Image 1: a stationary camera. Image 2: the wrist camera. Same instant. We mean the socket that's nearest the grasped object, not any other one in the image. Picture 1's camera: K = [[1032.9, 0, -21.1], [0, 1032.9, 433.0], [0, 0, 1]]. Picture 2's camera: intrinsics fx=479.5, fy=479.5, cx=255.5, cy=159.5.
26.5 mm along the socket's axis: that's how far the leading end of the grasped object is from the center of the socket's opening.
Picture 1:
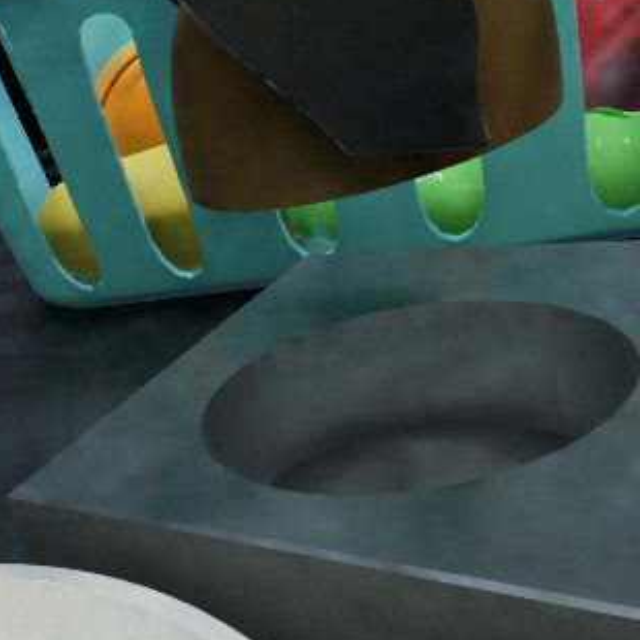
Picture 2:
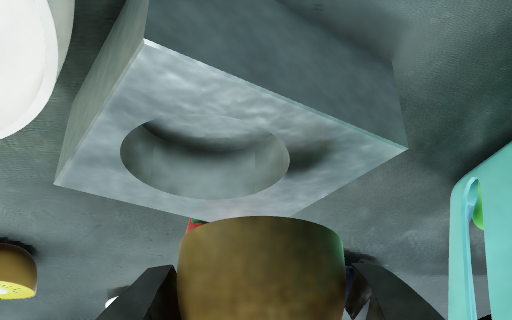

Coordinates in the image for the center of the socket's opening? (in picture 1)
(402, 386)

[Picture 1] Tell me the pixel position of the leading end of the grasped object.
(366, 151)

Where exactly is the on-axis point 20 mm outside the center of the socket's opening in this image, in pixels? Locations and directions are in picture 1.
(377, 239)

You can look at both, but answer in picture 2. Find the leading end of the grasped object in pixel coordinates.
(259, 246)

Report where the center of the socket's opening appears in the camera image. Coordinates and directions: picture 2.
(205, 163)

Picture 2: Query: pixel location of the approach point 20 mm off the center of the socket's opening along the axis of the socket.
(201, 223)

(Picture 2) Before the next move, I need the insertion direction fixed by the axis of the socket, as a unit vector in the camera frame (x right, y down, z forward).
[0.00, -0.86, 0.51]

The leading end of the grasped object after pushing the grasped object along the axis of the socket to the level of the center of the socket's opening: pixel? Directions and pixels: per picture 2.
(258, 165)

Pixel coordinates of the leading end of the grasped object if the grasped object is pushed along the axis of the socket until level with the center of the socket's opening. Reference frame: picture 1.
(397, 333)

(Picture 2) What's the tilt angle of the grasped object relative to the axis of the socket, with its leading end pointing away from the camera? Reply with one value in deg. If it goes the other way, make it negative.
1

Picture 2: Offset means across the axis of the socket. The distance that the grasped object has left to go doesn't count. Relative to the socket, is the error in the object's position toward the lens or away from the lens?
Away from the lens

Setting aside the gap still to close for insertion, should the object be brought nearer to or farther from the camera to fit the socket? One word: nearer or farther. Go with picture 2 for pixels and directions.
nearer

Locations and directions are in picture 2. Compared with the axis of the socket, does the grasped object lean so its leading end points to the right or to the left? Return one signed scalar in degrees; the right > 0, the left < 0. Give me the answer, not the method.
-1

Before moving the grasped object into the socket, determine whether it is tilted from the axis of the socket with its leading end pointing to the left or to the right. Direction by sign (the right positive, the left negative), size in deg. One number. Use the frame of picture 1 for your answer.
1

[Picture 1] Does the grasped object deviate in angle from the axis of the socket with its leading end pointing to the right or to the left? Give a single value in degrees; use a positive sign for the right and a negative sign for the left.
1
